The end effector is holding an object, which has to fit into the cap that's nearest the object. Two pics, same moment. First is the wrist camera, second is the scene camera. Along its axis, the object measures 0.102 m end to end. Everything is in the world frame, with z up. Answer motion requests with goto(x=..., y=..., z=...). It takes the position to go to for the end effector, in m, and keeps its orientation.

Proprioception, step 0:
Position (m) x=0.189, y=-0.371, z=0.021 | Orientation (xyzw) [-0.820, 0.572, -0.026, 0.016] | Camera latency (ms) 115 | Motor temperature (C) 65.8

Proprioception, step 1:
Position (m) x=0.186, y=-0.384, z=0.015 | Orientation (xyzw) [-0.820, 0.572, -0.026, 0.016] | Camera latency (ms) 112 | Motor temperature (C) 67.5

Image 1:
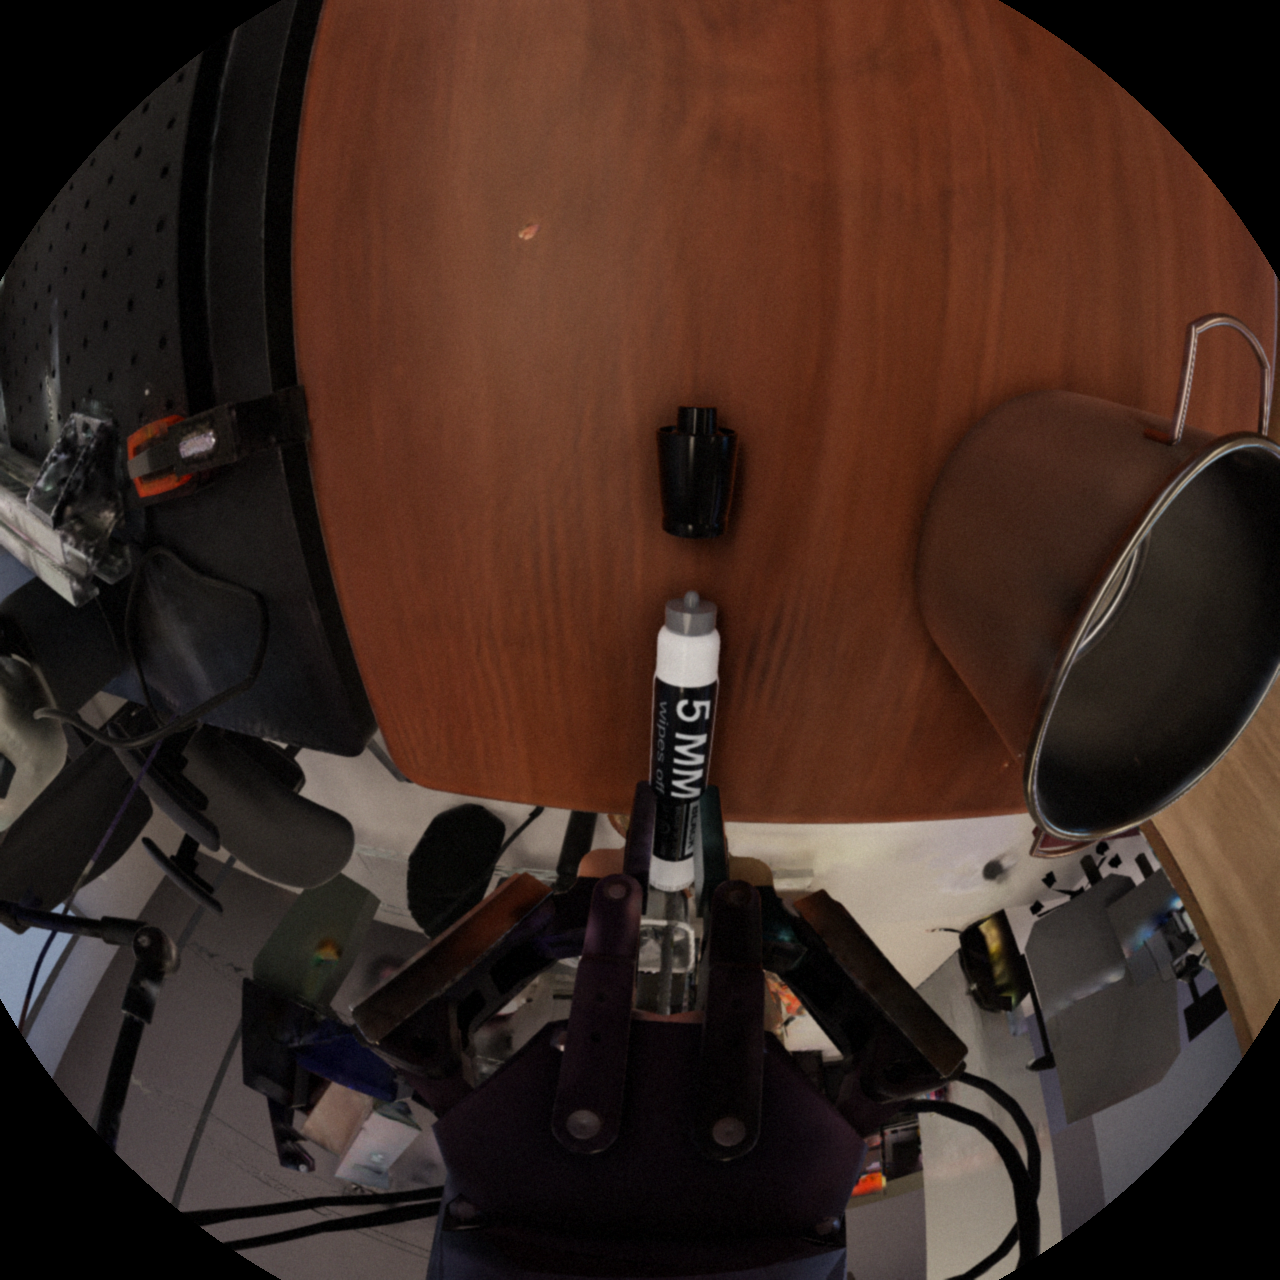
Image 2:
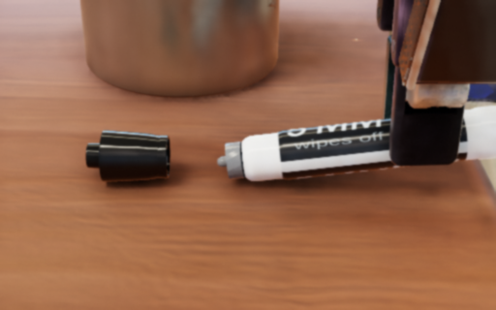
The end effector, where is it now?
x=0.186, y=-0.384, z=0.015

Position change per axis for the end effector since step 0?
x=-0.003, y=-0.013, z=-0.006
